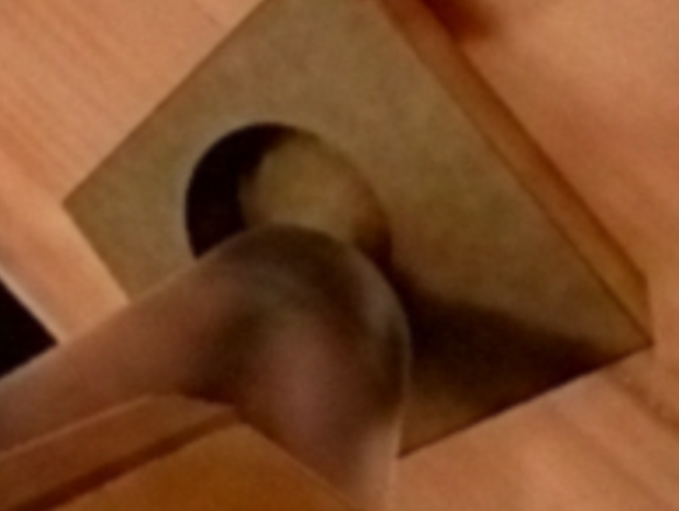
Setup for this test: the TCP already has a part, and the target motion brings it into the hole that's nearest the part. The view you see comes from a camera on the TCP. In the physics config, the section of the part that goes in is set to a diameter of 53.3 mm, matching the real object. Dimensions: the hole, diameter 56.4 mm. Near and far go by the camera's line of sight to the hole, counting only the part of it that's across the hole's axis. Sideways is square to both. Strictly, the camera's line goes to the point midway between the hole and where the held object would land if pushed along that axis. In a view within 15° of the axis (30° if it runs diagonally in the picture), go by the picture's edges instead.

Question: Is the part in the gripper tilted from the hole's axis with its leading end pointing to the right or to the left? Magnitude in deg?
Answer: 4° left

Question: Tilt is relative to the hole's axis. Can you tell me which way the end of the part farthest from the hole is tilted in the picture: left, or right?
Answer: Right

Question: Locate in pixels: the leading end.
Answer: (300, 325)

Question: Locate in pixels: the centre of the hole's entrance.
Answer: (281, 234)

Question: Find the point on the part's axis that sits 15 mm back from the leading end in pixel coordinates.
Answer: (275, 364)

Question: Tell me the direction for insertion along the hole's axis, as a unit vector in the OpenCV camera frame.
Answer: [0.42, -0.22, 0.88]

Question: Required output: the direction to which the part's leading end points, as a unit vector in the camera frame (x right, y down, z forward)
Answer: [0.35, -0.23, 0.91]

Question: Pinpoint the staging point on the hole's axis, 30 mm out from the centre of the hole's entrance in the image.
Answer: (218, 287)

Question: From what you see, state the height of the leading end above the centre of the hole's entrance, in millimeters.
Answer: 20

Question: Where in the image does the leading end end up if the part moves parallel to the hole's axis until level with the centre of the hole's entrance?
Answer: (333, 284)
